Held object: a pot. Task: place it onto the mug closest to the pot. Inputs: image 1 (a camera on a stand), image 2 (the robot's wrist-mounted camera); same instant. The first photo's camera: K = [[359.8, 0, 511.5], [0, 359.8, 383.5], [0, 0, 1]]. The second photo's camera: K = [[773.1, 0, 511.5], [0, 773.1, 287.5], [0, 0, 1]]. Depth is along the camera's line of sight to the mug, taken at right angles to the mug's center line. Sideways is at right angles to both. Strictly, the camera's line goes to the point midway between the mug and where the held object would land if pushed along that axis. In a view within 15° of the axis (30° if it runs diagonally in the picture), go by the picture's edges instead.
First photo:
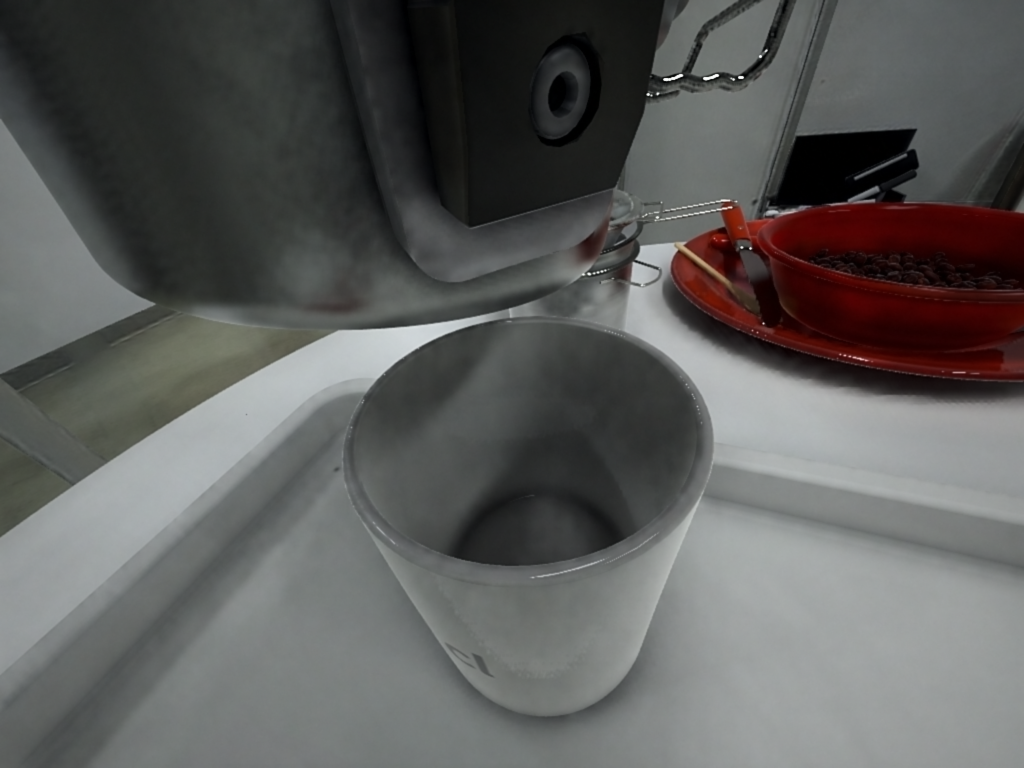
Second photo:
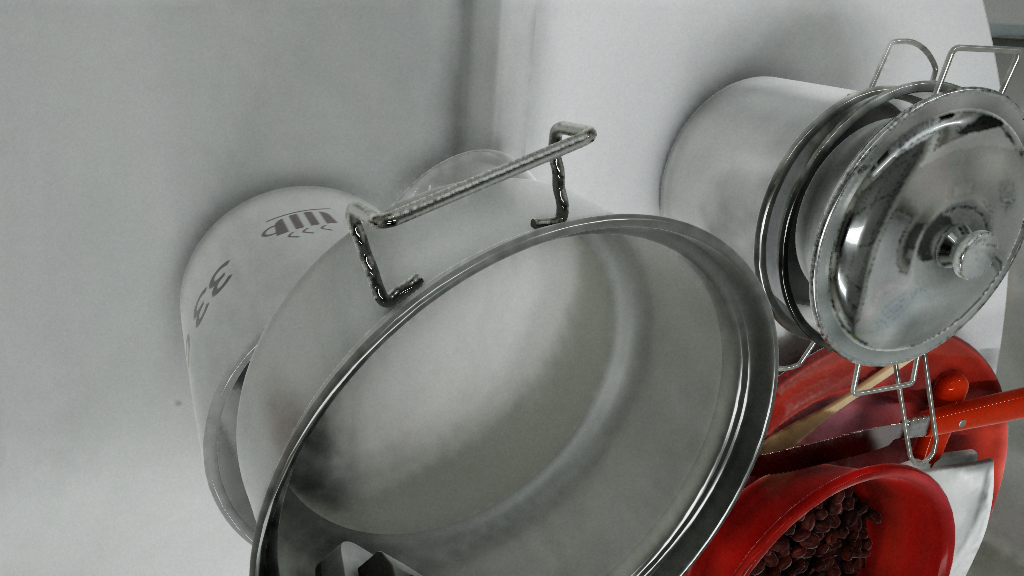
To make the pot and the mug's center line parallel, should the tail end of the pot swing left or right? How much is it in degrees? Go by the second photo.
left, 3°

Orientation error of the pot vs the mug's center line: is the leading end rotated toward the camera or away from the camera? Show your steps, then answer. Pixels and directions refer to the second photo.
If it were straight, the pot would be seen about 34° from end-on
It's seen about 43° from end-on
Its tail end leans 43 - 34 = 9° away from the camera, so its leading end points toward the camera
=> toward

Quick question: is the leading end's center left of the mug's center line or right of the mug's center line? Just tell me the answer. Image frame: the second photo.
right

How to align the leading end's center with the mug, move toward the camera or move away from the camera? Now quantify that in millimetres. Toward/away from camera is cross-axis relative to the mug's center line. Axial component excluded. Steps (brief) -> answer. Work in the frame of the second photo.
The second photo: leading end at (457, 379), mug at (377, 435)
The first photo: leading end at (394, 246), mug at (519, 399)
Let g be the gap along the axis, d the offset away from the second photo's camera, and s the offset to the right in the second photo
s ≈ 21.4 mm
In the second photo it looks -2.4 mm out along the axis: 0.56 g + 0.83 d - 0.08 s = -2.4
In the first photo it looks 36.6 mm out along the axis: 0.74 g + 0.04 d + 0.67 s = 36.6
Solving: g = 31.3 mm, d = -21.9 mm
=> away, 21.9 mm
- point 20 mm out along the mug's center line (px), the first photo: (510, 323)
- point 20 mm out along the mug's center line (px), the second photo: (399, 479)
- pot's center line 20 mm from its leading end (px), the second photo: (505, 435)
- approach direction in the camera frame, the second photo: [-0.40, -0.34, 0.85]
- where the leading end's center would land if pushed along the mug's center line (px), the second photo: (413, 322)
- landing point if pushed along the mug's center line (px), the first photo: (429, 361)
